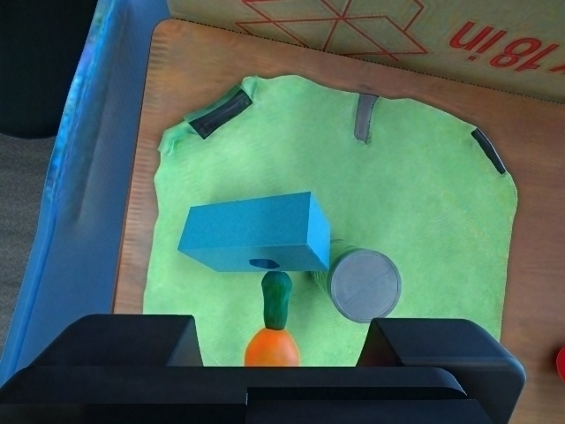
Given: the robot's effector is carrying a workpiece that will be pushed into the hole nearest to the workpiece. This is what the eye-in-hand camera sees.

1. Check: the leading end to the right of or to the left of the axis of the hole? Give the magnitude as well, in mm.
right, 7.8 mm
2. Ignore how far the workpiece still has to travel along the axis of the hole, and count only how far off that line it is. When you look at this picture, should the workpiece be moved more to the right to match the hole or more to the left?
left
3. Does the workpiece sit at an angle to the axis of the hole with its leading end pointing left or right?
left
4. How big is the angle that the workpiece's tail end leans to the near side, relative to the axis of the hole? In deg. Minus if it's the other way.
-15
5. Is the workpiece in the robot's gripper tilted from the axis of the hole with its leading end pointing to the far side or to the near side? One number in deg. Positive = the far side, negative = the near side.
-15
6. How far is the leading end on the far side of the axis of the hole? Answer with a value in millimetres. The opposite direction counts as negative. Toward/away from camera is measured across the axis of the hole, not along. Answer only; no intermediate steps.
-8.3
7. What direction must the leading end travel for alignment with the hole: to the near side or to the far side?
far side
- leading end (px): (277, 271)
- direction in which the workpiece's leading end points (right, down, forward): [0.05, -0.97, 0.22]
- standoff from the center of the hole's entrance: 5.7 mm
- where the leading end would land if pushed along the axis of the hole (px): (278, 261)
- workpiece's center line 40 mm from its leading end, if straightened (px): (267, 350)
